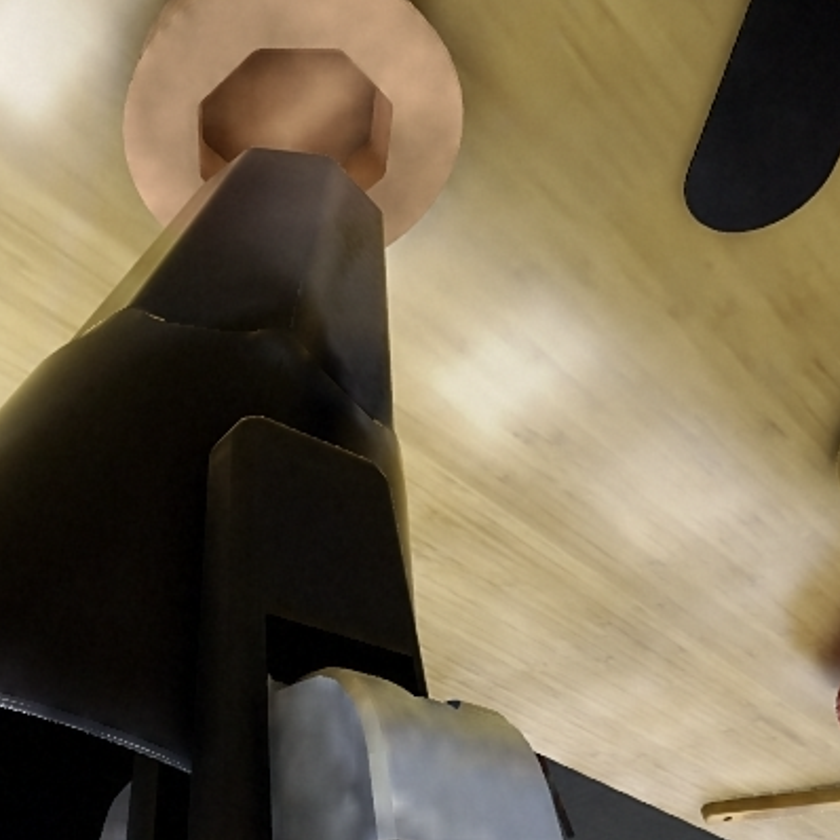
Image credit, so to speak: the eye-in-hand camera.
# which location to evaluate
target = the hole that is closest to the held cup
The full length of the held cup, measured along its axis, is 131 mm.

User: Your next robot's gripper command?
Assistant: Swing the held cup's rear end 14° right and 3° away from the camera, pivoting on its leading end. Shift the held cup 6 mm right and 15 mm towards the camera. Then slide it straight in.
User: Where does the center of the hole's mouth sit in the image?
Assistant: [294, 141]
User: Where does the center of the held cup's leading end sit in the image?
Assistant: [287, 231]
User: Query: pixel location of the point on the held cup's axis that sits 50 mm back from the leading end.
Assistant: [244, 358]
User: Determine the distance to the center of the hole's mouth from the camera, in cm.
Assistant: 19.8 cm
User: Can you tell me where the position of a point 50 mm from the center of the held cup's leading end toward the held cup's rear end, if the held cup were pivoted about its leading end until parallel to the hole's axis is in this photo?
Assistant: [305, 363]
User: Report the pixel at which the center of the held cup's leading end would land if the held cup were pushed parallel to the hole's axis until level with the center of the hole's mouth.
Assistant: [281, 188]
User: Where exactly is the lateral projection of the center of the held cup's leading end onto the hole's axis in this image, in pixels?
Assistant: [302, 181]
